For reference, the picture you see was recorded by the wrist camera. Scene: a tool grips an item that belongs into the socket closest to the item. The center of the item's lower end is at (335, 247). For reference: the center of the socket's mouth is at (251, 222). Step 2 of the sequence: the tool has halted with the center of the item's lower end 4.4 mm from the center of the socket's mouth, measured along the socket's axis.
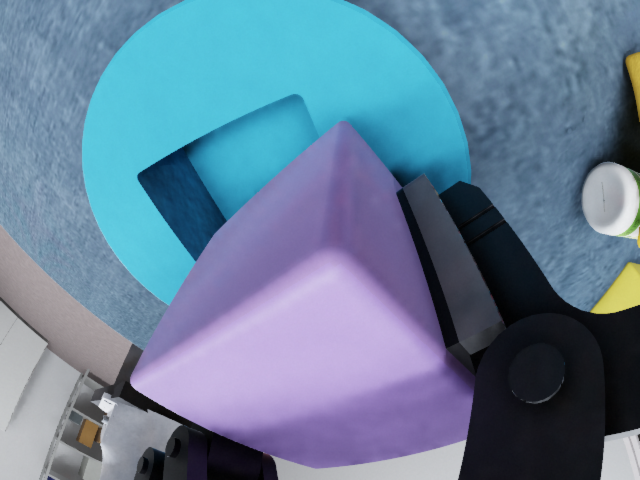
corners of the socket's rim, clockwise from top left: (134, 175), (299, 91), (370, 268), (228, 301)
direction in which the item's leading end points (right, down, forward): [0.09, -0.56, 0.82]
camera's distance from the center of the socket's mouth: 8.6 cm
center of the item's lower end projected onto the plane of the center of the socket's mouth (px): (335, 237)

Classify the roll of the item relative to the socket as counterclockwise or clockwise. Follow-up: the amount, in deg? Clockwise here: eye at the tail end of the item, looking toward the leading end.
21.0° counterclockwise

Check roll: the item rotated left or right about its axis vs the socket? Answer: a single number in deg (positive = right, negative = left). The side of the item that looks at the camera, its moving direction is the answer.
-21.0

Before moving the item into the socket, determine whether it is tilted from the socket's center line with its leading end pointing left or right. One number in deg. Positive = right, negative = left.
3.0

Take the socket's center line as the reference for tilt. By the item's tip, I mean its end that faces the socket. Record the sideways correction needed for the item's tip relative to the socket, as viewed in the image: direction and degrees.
Left, 3.0°

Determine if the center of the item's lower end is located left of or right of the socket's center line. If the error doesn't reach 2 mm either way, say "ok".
right

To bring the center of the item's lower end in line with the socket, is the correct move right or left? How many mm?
24.9 mm left

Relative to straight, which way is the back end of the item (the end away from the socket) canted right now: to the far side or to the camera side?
Camera side

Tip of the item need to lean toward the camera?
Yes
